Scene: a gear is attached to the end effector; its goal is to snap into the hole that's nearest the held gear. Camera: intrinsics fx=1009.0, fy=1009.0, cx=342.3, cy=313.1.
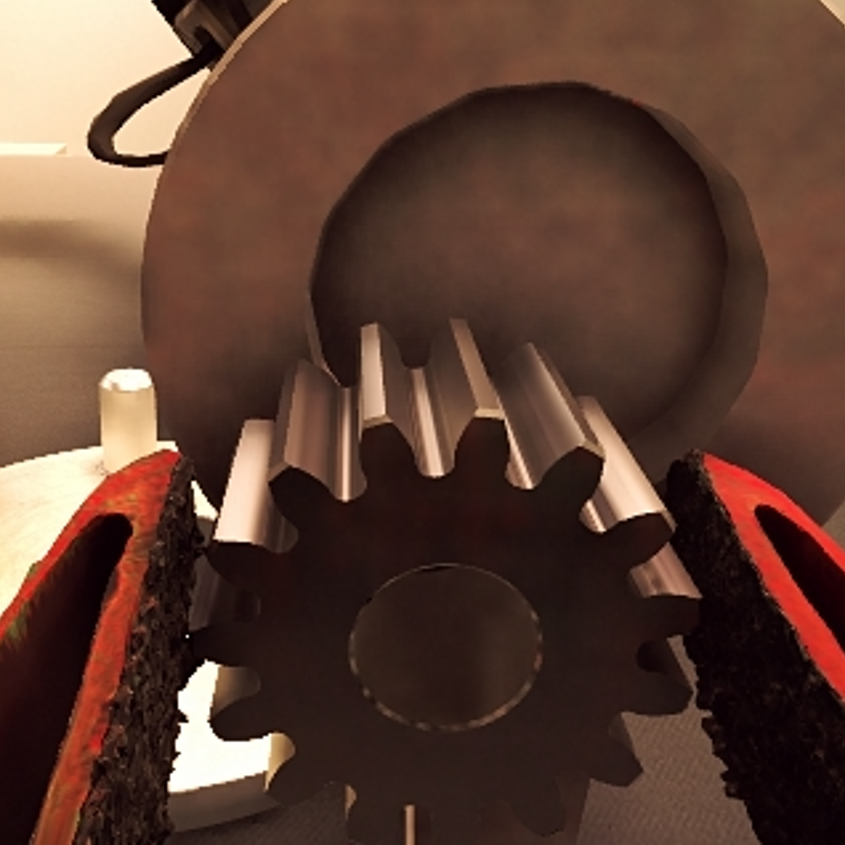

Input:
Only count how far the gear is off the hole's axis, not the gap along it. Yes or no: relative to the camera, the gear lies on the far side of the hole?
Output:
Yes
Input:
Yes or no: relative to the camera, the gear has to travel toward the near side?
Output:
Yes
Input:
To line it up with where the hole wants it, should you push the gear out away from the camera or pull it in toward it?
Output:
Pull in
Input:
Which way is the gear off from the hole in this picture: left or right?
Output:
left
